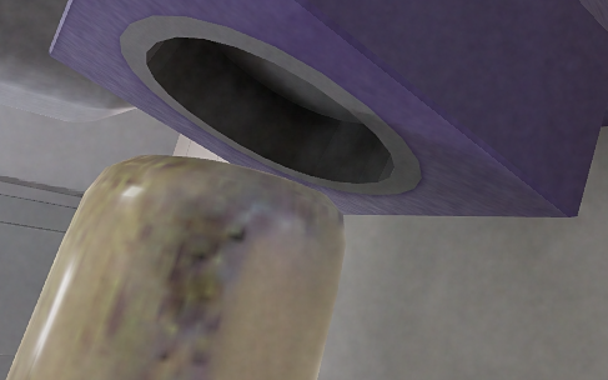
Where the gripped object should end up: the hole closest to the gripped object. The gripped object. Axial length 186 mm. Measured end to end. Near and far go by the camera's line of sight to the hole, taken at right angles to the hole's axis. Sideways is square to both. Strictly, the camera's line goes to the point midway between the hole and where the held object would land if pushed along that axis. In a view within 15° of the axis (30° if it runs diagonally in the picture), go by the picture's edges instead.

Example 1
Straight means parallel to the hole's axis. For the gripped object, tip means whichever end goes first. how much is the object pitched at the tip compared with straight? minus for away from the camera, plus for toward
+5°
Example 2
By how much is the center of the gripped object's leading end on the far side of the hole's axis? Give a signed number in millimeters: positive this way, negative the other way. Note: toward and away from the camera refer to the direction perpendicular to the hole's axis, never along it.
2.6
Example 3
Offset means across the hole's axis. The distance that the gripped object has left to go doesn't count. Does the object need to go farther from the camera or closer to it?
Closer to the camera, by 2.6 mm.
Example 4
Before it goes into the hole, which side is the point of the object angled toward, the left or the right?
It's angled toward the left.
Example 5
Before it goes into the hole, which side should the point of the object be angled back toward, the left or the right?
It should be angled back toward the right.
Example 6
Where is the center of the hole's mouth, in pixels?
[269, 121]
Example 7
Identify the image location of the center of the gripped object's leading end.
[235, 173]
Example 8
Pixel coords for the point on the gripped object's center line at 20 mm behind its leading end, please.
[199, 292]
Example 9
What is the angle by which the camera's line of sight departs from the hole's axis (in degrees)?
73
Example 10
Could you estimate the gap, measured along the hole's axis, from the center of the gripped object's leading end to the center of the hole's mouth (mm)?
10.4
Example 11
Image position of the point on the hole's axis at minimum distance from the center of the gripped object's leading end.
[238, 171]
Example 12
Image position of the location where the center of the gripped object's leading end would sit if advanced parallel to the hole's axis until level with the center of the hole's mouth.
[265, 124]
